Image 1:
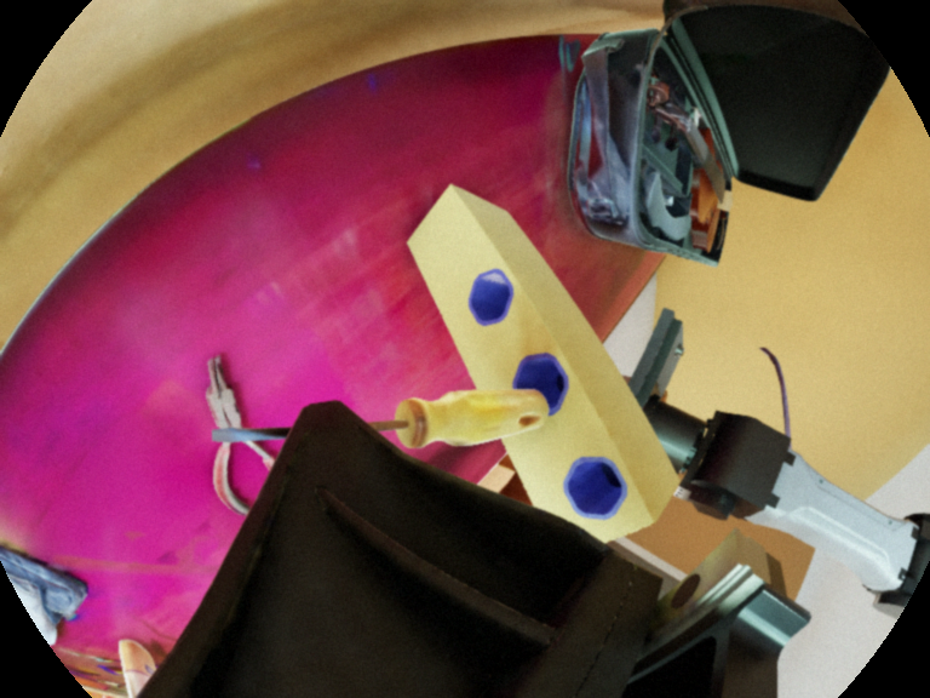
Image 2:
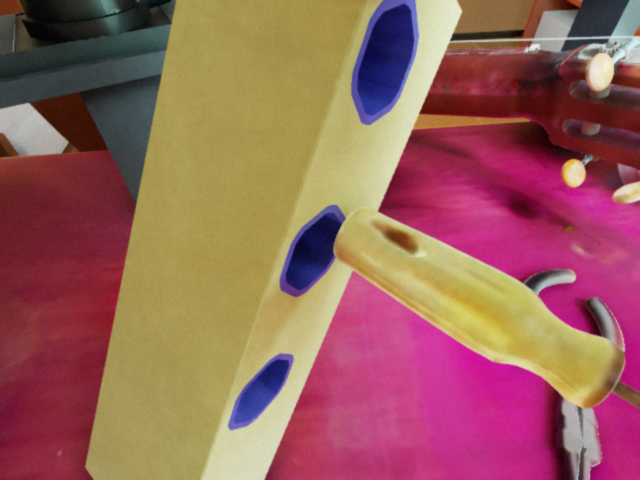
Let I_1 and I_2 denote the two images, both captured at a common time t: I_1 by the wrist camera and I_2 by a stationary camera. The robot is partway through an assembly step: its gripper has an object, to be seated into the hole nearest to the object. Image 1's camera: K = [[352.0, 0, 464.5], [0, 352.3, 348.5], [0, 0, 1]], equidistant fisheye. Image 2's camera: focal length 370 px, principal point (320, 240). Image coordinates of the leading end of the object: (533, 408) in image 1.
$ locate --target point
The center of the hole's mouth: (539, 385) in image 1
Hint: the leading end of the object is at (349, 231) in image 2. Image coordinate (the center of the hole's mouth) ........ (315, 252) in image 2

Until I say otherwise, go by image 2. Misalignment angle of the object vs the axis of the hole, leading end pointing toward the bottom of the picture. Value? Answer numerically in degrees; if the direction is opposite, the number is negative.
-1

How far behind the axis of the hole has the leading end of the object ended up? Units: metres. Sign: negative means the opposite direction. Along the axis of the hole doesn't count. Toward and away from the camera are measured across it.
0.0021

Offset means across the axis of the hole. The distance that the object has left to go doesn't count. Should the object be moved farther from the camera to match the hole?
No

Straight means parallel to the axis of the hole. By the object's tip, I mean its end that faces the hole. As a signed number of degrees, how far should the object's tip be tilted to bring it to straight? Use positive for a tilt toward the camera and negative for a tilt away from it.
-2°
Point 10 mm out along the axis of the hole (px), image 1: (527, 386)
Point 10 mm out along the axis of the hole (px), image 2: (343, 269)
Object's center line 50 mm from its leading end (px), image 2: (525, 333)
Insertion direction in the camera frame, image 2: [-0.78, -0.45, 0.44]
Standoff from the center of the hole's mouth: 0.0050 m
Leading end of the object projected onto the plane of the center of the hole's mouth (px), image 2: (335, 224)
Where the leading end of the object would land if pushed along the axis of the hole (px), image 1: (539, 407)
